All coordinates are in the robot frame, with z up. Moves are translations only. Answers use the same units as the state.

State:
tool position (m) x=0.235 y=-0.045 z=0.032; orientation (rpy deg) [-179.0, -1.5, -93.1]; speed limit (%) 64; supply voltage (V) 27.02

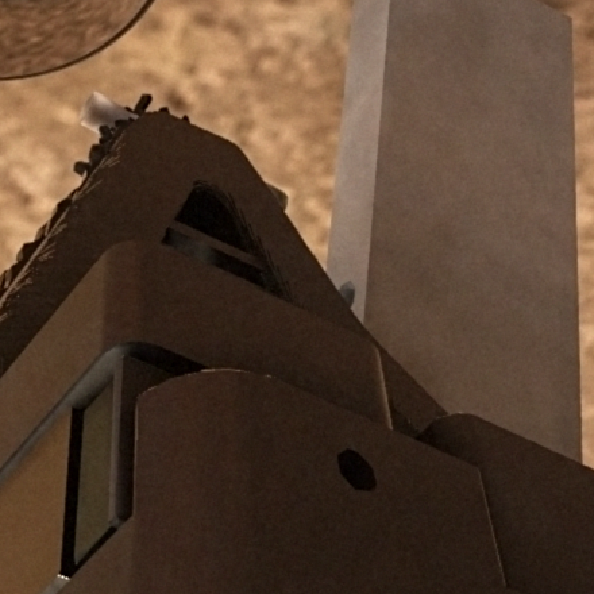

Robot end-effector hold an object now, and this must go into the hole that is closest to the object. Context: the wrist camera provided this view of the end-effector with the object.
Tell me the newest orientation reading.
[-179.0, -1.5, -93.1]
